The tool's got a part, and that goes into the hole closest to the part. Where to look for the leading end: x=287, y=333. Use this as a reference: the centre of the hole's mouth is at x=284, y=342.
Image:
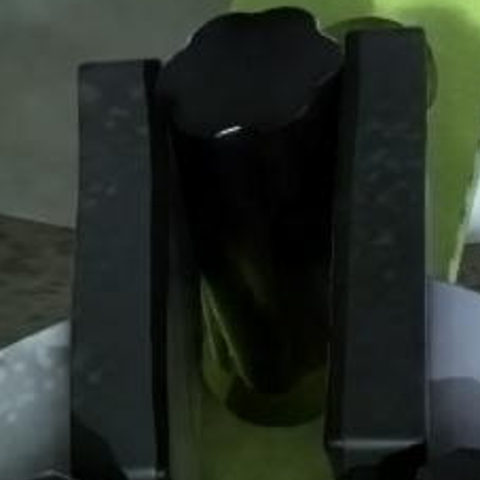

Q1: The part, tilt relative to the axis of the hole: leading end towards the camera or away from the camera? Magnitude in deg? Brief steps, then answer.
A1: If it were straight, the part would be seen about 19° from end-on
It's seen about 33° from end-on
Its rear end leans 33 - 19 = 14° away from the camera, so its leading end points towards the camera
Final answer: towards, 14°

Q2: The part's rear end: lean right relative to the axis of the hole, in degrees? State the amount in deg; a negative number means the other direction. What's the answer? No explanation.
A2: -1

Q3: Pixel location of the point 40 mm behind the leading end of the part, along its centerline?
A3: x=239, y=73

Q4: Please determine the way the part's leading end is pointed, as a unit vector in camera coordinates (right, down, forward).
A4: [0.05, 0.71, 0.70]

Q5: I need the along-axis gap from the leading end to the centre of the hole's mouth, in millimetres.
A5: 3.0 mm

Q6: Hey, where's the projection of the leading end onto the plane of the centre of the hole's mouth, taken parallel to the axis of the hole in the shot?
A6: x=289, y=342

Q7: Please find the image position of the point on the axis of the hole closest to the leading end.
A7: x=283, y=333
